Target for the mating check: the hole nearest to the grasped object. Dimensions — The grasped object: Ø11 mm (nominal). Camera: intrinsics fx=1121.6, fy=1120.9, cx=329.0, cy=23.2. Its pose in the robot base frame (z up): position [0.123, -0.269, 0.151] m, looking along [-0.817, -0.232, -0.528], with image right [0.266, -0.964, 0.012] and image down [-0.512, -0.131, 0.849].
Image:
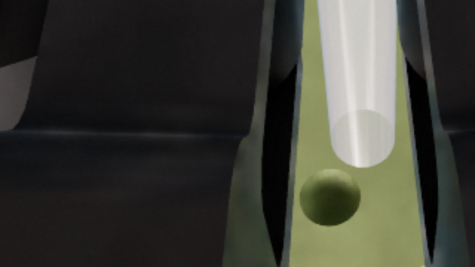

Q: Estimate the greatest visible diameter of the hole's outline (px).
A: 61 px
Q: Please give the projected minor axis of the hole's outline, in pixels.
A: 57 px
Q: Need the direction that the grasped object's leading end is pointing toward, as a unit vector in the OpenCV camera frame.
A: [0.04, 0.52, 0.85]
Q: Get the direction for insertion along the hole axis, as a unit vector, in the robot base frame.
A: [-0.93, -0.36, 0.00]
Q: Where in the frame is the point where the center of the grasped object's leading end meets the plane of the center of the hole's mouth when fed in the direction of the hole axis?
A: (373, 198)
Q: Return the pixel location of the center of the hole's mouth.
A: (329, 197)
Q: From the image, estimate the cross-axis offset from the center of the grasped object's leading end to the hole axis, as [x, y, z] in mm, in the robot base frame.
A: [-3.0, 7.8, -0.7]
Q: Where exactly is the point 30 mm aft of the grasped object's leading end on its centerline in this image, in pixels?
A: (359, 51)
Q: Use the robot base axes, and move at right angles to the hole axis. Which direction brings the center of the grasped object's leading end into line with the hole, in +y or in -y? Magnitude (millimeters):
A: +y, 7.8 mm
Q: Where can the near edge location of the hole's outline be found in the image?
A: (335, 225)
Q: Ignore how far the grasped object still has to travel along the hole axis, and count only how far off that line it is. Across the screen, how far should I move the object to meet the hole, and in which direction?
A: 8.1 mm to the left
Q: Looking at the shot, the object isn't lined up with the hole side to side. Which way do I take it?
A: Left
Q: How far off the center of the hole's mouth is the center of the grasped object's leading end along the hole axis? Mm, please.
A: 26.7 mm
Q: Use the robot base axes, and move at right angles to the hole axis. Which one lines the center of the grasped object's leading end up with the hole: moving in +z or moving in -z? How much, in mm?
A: -z, 0.7 mm
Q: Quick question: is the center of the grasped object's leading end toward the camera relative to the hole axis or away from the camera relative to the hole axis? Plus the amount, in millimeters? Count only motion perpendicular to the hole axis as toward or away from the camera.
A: toward, 2.1 mm
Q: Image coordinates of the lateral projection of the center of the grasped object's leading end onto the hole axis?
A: (314, 136)
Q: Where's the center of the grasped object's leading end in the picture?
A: (362, 137)
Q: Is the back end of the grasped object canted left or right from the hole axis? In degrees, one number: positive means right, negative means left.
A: +3
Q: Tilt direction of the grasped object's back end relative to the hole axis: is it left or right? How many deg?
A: right, 3°
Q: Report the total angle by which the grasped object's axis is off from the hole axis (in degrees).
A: 3°
